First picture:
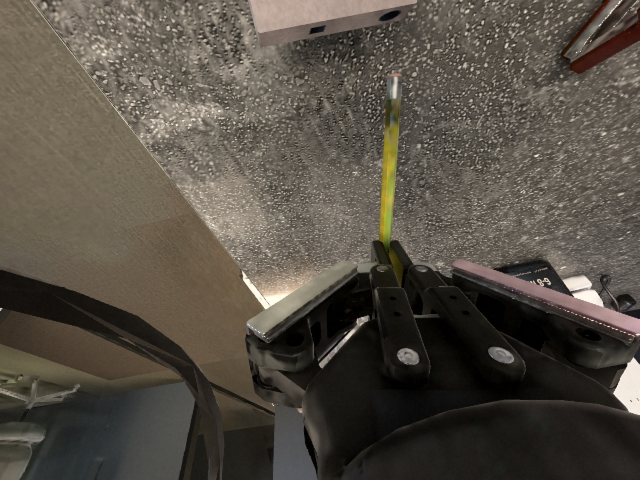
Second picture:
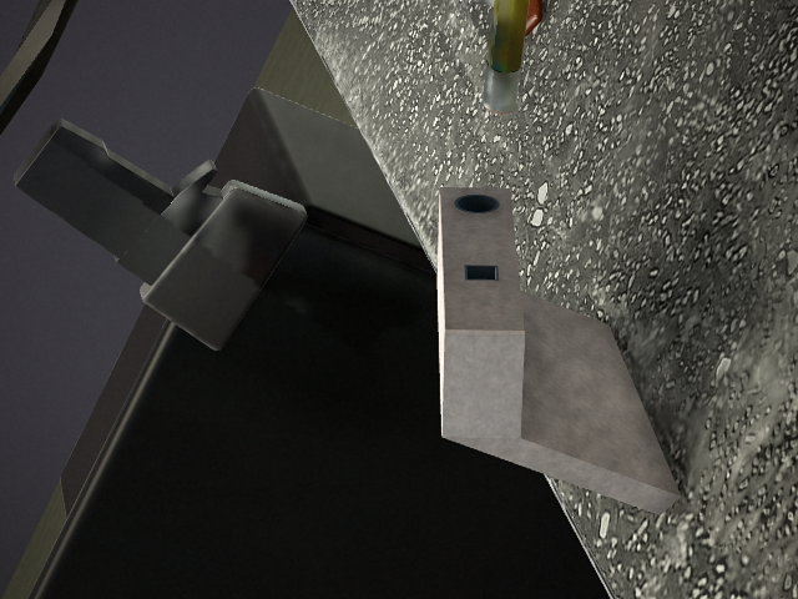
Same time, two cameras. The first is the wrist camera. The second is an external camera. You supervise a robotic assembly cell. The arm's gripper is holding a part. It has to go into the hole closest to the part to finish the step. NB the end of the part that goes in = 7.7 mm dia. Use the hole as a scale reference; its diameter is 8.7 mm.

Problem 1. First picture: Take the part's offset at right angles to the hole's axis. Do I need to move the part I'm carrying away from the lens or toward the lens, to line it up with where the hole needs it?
I need to move it toward the lens.
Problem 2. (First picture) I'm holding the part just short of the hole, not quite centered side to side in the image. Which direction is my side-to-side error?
Leftward.
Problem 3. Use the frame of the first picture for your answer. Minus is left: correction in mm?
0.7 mm
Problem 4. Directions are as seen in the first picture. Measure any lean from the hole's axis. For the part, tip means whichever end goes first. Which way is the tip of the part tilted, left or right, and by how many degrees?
Right, 10 degrees
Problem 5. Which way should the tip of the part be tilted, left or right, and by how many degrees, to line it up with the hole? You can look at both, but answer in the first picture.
Left, 10 degrees
